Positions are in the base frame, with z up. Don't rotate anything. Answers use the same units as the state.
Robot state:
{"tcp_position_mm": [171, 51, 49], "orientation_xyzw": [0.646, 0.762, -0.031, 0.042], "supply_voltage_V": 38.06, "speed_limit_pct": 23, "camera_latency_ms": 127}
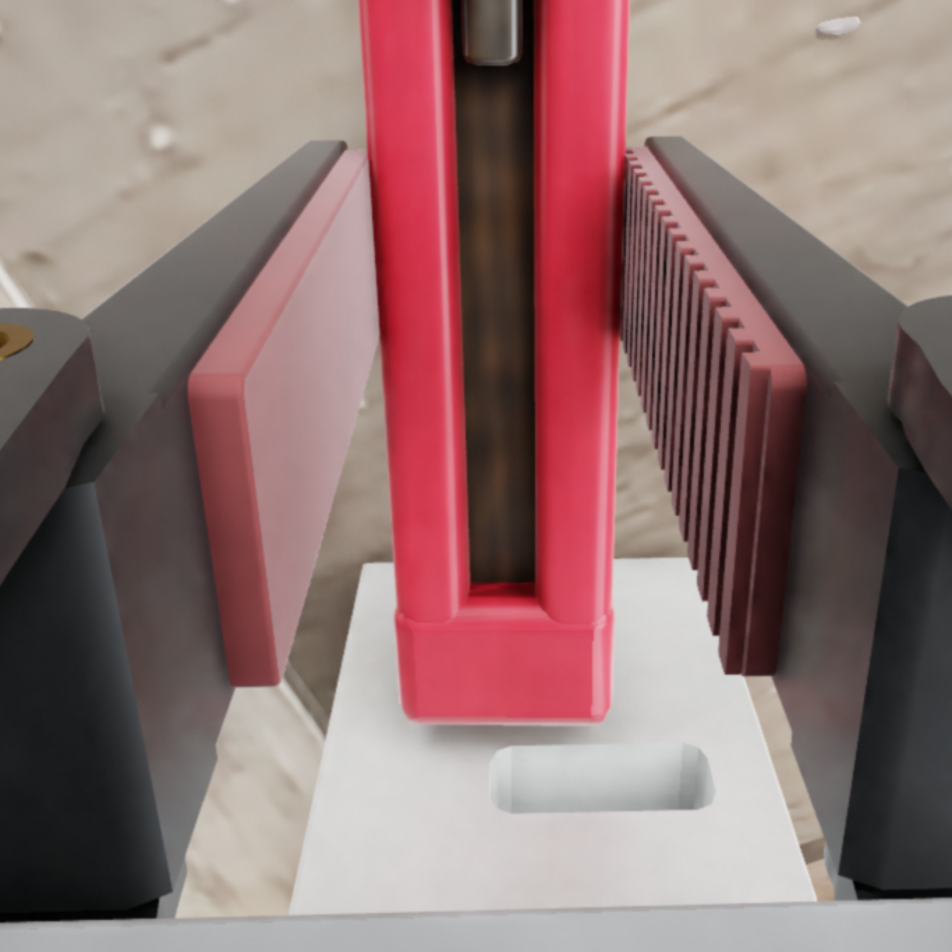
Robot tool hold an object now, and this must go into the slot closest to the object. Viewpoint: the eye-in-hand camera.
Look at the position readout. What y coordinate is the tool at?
51
